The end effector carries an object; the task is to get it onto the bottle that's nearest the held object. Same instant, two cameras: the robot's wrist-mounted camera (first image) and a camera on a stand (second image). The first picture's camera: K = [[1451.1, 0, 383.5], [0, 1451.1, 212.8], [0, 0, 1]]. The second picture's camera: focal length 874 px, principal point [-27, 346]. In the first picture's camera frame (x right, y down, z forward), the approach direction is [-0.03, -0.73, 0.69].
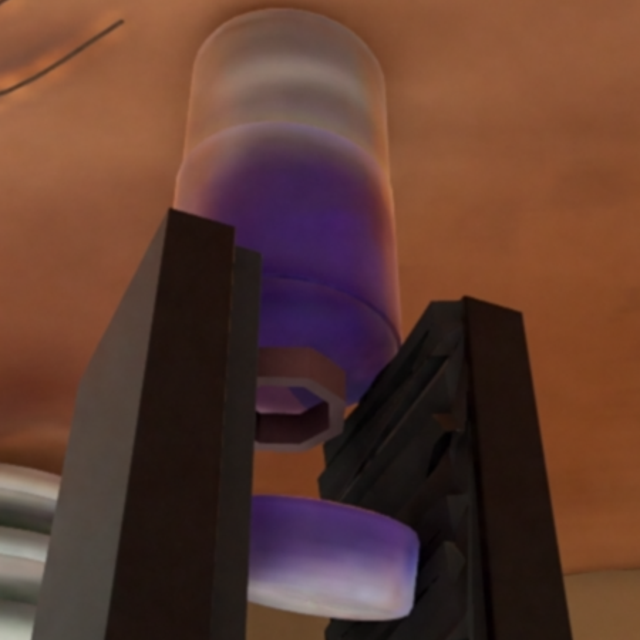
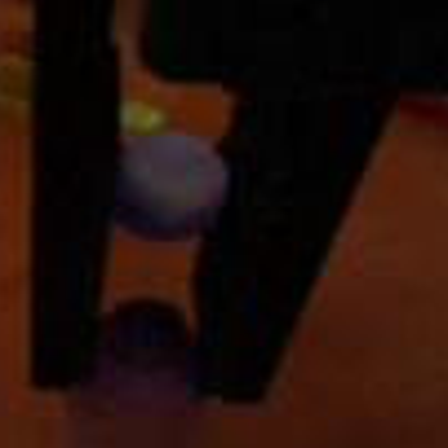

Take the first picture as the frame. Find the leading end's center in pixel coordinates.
[321, 518]

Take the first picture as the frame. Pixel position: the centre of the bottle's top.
[280, 415]

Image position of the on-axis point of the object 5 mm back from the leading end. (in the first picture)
[312, 576]

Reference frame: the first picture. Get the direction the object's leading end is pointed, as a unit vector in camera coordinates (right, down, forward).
[0.13, -0.90, 0.41]

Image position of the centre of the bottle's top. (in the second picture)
[147, 325]

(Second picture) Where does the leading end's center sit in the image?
[161, 199]

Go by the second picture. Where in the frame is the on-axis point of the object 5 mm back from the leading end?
[166, 182]

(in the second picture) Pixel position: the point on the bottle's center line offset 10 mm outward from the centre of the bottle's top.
[157, 283]

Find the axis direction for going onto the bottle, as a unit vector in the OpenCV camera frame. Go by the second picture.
[0.01, 0.65, 0.76]

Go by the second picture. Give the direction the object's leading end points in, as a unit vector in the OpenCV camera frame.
[0.05, 0.33, 0.94]

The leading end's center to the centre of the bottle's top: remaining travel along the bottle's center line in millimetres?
17.9 mm

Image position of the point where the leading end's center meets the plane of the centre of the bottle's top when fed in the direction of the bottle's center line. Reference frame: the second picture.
[145, 279]

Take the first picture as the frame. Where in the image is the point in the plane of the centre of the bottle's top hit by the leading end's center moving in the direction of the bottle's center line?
[321, 354]

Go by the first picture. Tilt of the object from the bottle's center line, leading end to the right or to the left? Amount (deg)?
right, 8°

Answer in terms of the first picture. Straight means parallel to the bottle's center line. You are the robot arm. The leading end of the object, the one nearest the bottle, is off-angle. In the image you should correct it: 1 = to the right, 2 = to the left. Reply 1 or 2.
2

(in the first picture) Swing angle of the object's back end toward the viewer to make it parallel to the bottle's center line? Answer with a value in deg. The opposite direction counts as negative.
19

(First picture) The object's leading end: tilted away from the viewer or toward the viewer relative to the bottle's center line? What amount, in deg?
toward, 19°

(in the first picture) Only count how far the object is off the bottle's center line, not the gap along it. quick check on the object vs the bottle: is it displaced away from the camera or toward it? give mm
toward the camera, 10.0 mm

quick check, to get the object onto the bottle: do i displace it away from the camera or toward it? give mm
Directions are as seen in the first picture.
away from the camera, 10.0 mm

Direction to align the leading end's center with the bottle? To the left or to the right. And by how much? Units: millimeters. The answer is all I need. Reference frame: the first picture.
left, 3.9 mm

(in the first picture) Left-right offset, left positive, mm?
-3.9 mm
